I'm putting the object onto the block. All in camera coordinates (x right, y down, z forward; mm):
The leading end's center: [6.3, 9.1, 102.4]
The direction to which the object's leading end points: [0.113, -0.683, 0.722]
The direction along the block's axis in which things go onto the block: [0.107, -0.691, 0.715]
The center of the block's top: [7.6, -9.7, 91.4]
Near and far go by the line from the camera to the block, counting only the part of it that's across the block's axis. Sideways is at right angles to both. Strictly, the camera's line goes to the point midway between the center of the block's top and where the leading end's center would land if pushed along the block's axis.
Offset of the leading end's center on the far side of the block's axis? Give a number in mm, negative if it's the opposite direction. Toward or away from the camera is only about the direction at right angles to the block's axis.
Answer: 21.2
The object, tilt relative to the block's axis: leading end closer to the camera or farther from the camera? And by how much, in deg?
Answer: farther, 1 degree
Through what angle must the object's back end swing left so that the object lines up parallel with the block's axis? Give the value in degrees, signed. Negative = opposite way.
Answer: 0
